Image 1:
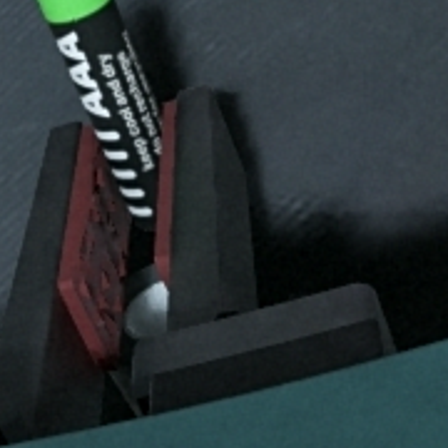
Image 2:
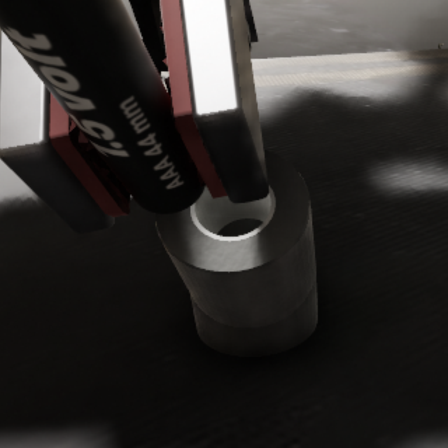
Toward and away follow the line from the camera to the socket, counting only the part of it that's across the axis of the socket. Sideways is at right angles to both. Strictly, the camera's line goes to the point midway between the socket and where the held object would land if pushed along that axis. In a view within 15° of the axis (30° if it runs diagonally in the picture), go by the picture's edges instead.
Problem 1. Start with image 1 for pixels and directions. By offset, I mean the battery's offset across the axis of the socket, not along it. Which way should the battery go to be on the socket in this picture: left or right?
left
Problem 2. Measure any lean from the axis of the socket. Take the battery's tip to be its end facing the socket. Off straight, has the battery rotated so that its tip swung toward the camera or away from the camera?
Toward the camera
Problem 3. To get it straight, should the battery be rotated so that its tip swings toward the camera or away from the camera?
Away from the camera
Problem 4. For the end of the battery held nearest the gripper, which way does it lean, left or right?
right
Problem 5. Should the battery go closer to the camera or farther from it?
Closer
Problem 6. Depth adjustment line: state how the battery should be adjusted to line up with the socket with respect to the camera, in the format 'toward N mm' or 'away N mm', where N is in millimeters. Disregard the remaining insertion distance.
toward 2 mm
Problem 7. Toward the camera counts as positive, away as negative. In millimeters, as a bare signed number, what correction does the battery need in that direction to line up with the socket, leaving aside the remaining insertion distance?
2
